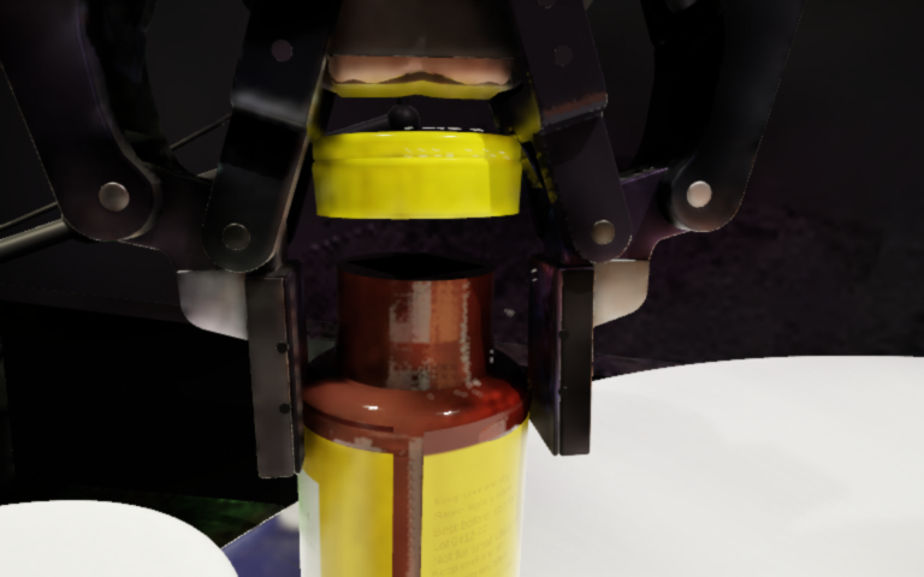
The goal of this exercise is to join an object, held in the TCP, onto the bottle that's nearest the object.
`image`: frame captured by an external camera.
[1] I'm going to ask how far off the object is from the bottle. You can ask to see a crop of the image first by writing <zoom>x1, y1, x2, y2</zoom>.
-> <zoom>300, 10, 610, 320</zoom>
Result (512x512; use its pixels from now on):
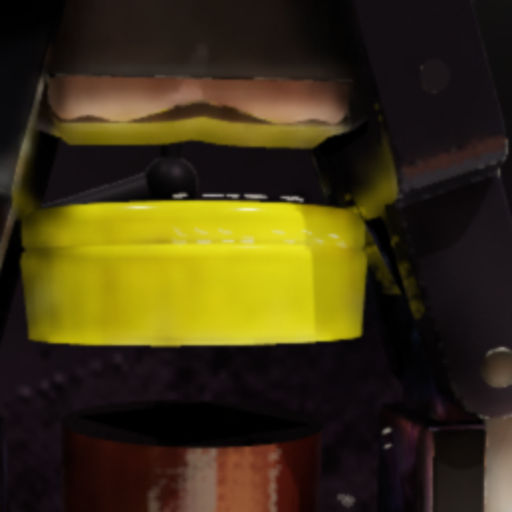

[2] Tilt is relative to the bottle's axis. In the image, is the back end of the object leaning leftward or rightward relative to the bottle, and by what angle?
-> Leftward, 2°

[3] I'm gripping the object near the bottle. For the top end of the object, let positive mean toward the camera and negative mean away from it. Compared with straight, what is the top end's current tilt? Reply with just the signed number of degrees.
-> -2

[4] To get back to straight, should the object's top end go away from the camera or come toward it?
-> Toward

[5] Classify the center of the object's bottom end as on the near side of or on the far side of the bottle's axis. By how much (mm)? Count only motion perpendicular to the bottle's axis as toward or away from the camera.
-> near side, 2 mm

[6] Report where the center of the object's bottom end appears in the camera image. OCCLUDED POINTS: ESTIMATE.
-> [197, 335]

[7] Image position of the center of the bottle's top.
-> [193, 420]

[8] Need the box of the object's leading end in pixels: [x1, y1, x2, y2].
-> [29, 327, 361, 345]

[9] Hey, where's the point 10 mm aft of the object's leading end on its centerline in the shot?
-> [195, 250]

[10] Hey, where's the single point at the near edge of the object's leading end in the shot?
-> [197, 345]

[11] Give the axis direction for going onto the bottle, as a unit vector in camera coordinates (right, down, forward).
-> [-0.03, 0.98, 0.22]

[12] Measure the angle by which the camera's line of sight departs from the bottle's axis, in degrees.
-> 80 deg

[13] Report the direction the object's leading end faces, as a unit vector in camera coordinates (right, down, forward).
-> [0.01, 0.98, 0.18]

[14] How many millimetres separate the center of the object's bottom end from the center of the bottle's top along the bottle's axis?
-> 11 mm

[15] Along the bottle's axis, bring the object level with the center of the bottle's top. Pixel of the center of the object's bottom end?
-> [195, 423]

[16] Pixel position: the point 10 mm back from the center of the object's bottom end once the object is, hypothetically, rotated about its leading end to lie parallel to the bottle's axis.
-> [198, 250]
